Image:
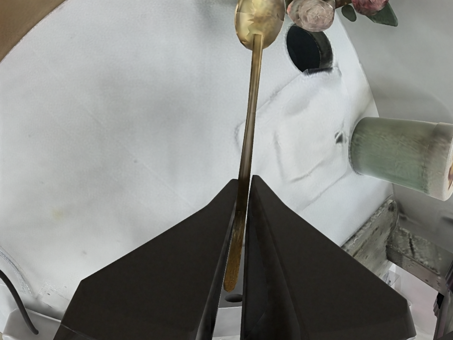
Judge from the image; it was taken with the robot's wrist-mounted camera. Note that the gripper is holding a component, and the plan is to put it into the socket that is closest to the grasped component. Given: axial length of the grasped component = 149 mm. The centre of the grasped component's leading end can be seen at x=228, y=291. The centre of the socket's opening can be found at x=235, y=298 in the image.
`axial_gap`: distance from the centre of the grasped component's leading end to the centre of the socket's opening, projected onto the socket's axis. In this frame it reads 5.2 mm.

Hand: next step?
Tilt the component's tail end 9 deg away from the viewer, pivoting on its leading end. Move the component 4.4 mm to the right. Then slide it straight in.
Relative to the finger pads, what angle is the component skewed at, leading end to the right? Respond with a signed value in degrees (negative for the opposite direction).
0
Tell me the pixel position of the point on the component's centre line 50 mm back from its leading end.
x=238, y=222
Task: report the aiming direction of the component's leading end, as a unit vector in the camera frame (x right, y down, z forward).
[-0.08, 0.93, 0.35]
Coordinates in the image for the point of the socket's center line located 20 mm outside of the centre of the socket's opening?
x=240, y=273
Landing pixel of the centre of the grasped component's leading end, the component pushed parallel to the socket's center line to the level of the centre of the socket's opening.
x=227, y=297
